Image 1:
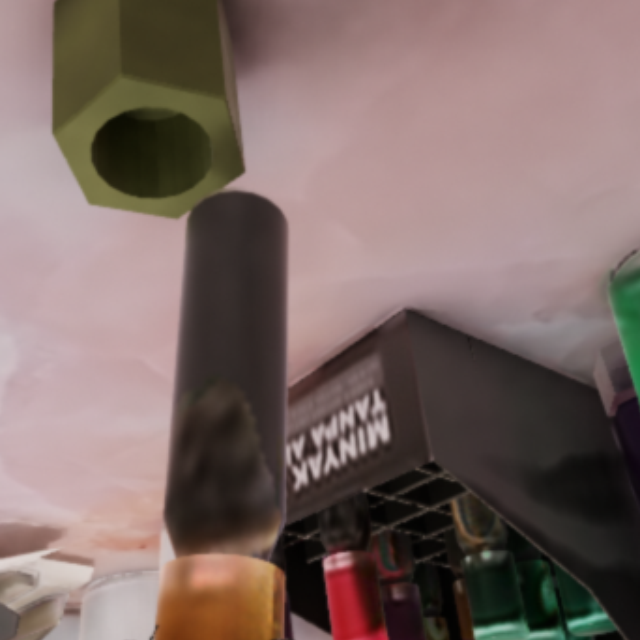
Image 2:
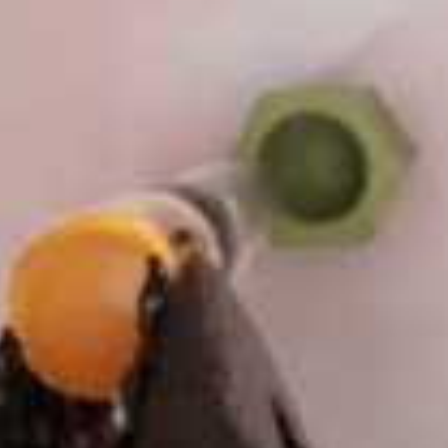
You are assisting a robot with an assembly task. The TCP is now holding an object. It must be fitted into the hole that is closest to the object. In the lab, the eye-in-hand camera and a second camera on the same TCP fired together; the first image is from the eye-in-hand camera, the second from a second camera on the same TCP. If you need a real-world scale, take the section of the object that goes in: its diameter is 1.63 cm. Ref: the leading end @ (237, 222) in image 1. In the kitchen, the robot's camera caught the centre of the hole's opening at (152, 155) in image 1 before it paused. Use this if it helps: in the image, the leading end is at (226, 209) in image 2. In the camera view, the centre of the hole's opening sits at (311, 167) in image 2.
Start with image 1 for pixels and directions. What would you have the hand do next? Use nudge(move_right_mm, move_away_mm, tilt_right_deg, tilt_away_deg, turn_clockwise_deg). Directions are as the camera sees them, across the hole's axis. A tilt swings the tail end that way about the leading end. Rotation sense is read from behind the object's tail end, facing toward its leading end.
nudge(-13.1, 1.1, 7, 2, 0)
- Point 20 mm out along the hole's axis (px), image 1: (157, 253)
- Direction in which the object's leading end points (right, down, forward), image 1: [0.04, -0.91, 0.42]
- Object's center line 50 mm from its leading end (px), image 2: (168, 250)
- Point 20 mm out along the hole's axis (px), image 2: (288, 176)
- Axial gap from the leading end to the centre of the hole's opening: 15.9 mm
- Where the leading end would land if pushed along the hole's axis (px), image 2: (249, 199)
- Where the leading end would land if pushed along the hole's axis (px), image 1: (230, 146)
